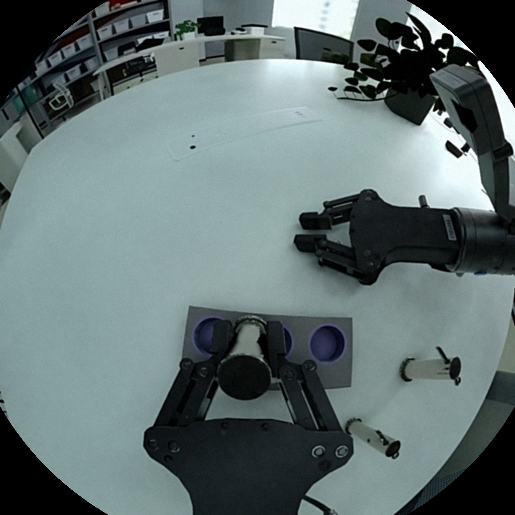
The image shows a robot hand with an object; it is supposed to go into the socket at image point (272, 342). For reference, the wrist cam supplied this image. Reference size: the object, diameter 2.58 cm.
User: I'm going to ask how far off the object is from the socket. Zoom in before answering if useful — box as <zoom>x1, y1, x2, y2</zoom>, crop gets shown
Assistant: <zoom>180, 260, 350, 430</zoom>
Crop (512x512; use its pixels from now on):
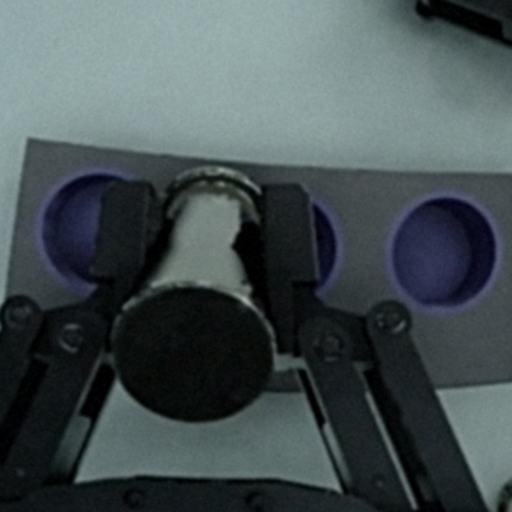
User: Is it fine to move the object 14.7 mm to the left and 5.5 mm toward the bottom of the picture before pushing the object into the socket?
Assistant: Not yet. That move goes the wrong way. Tilt the object's tail end 3° to the right and 18° toward the top of the picture, pivoting on its leading end. Move the object 14.7 mm to the right and 5.5 mm toward the bottom of the picture. Then slide it straight in.
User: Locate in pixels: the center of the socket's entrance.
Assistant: (277, 249)
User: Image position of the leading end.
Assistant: (213, 223)
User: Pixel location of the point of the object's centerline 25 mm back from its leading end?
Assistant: (207, 258)
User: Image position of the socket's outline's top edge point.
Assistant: (276, 191)
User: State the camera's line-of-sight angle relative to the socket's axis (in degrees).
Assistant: 7
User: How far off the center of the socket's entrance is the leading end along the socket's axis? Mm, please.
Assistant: Hard to tell when looking along the axis: about 2 to 17 mm. A side view would settle it.
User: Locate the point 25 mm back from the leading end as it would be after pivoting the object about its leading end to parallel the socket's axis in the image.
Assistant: (216, 215)
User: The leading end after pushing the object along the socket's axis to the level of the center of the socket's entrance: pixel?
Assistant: (212, 225)
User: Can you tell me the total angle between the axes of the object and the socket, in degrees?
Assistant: 18
